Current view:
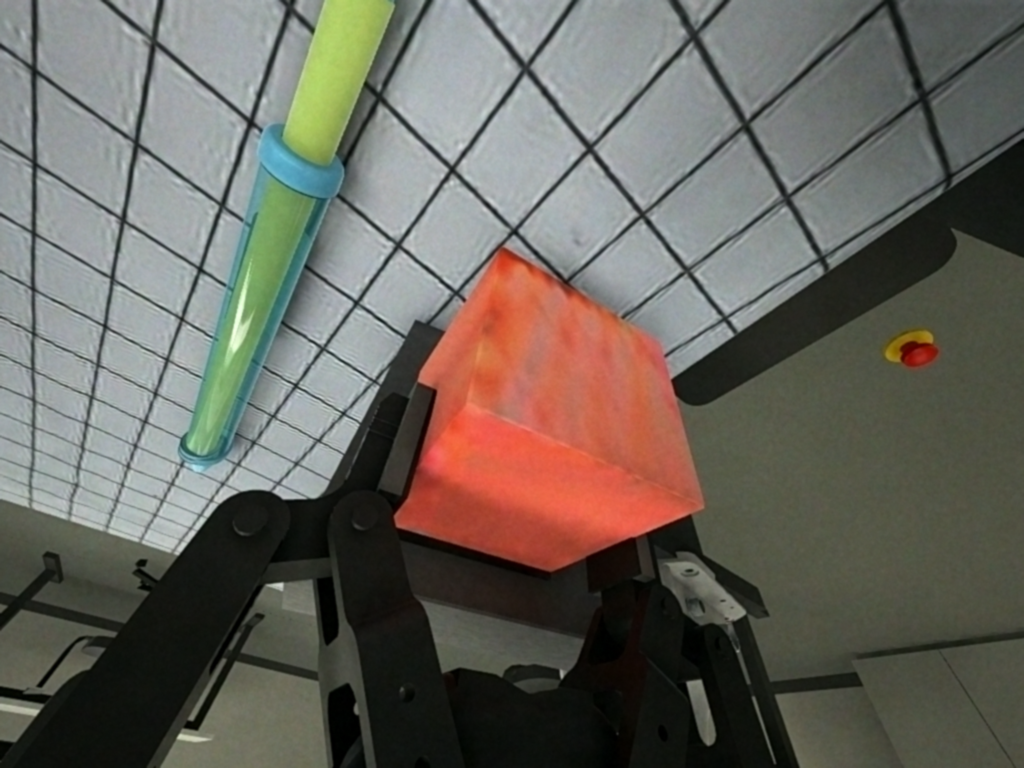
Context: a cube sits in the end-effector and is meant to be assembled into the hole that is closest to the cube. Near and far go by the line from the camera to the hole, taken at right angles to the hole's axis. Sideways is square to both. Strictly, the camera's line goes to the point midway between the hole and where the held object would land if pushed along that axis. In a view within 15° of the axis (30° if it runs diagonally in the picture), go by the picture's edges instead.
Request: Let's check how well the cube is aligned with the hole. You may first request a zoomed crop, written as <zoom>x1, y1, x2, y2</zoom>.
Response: <zoom>80, 210, 600, 730</zoom>
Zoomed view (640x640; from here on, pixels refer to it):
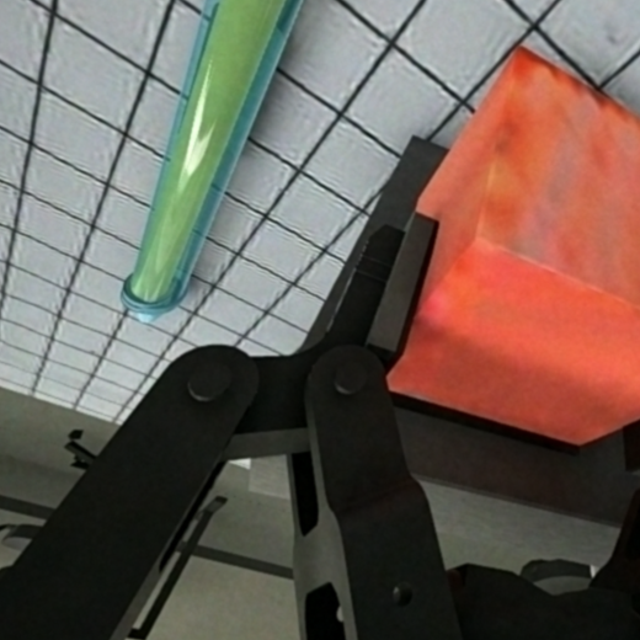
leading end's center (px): (493, 312)
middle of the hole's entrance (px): (489, 324)
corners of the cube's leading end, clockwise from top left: (419, 198), (581, 270), (581, 448), (353, 381)
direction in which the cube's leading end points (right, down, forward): [-0.51, 0.58, 0.64]
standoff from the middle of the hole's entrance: 10.8 mm
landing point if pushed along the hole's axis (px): (482, 329)

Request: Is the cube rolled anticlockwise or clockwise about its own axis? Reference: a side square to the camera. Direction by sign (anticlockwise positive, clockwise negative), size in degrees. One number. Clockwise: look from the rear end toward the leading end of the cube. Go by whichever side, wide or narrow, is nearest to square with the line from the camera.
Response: 31

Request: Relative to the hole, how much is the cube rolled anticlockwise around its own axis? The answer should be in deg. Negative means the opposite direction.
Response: 2

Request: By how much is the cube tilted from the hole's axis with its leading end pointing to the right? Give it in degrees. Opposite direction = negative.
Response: -8

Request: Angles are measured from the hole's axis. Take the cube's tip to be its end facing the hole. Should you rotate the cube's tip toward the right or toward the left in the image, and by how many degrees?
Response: Toward the right, 8°

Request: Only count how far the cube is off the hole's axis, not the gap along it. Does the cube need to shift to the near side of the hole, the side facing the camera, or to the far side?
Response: far

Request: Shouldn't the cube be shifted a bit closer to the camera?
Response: No

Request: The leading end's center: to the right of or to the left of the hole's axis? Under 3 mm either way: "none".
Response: none

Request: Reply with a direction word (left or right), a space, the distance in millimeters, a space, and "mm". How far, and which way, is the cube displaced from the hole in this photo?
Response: left 1.1 mm

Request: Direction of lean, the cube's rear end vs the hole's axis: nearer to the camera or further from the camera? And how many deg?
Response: 1 deg nearer
